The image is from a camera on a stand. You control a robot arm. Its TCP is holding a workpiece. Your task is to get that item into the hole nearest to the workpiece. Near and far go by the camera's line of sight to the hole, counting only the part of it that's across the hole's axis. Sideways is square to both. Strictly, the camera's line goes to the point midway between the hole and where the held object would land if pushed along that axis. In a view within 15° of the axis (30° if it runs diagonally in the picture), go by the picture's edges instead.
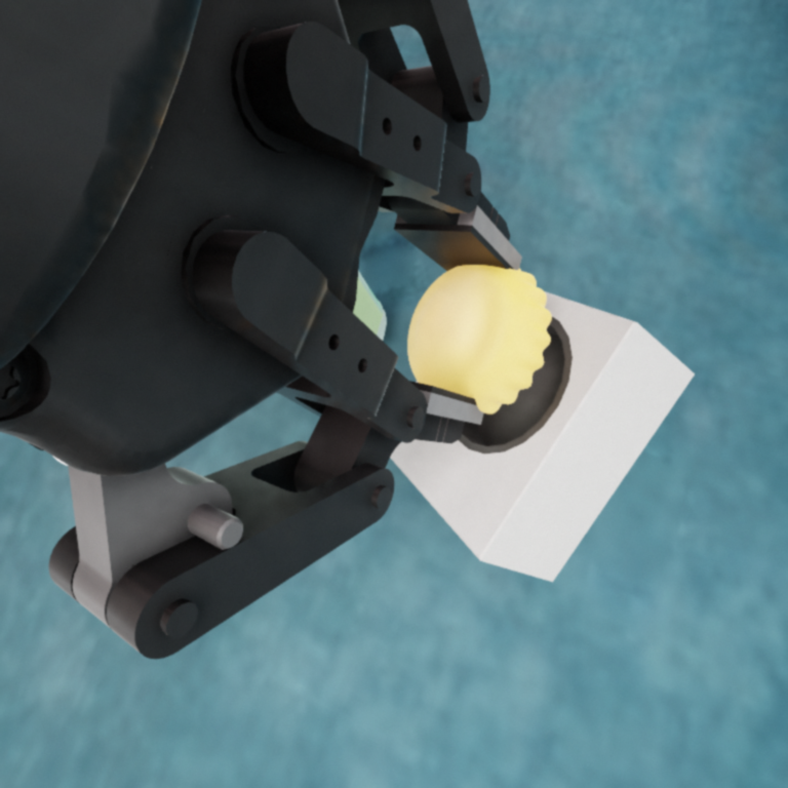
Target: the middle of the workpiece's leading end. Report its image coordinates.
[490, 343]
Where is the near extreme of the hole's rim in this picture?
[548, 409]
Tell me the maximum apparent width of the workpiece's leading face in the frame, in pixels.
148 px
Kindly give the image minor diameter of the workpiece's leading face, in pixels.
109 px
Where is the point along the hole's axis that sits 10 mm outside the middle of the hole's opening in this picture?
[483, 368]
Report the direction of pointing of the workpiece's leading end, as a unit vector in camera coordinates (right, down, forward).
[0.74, 0.20, 0.64]
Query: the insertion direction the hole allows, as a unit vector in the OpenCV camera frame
[0.75, 0.37, 0.55]
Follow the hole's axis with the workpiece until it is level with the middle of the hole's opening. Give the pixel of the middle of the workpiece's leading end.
[530, 369]
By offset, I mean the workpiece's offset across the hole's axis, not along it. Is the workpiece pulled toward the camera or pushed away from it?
pulled
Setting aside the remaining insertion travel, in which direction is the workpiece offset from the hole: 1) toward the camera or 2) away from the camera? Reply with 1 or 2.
1
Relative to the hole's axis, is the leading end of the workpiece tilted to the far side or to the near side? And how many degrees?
Far side, 8°
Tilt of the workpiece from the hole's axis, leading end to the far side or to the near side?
Far side
